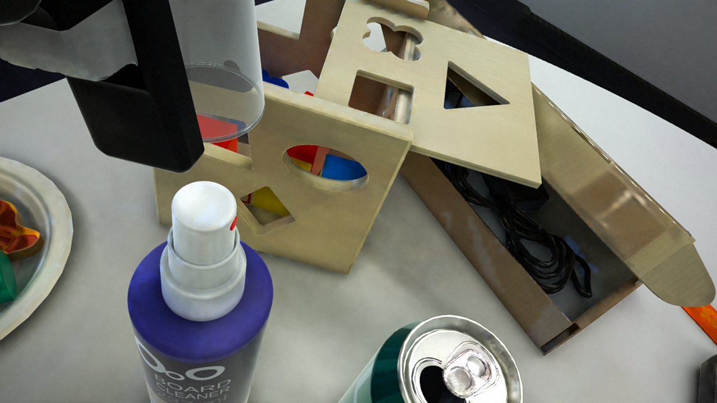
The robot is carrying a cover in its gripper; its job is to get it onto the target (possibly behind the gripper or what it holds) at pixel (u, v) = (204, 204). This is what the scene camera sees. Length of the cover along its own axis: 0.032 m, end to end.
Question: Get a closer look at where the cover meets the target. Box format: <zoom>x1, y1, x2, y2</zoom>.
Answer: <zoom>0, 0, 370, 370</zoom>
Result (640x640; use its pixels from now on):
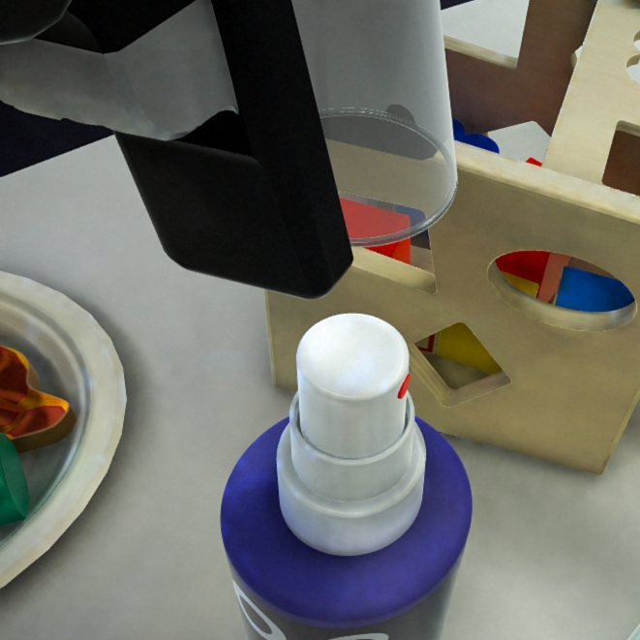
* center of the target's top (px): (354, 353)
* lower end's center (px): (355, 176)
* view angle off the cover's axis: 48.7°
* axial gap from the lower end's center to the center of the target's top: 38.6 mm
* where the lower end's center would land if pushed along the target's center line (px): (351, 353)

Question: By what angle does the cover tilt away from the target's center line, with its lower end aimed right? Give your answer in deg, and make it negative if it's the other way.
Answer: +3.3

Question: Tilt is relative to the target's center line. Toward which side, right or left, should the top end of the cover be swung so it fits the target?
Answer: right

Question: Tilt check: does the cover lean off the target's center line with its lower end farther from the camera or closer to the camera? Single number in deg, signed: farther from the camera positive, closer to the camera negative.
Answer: -1.4
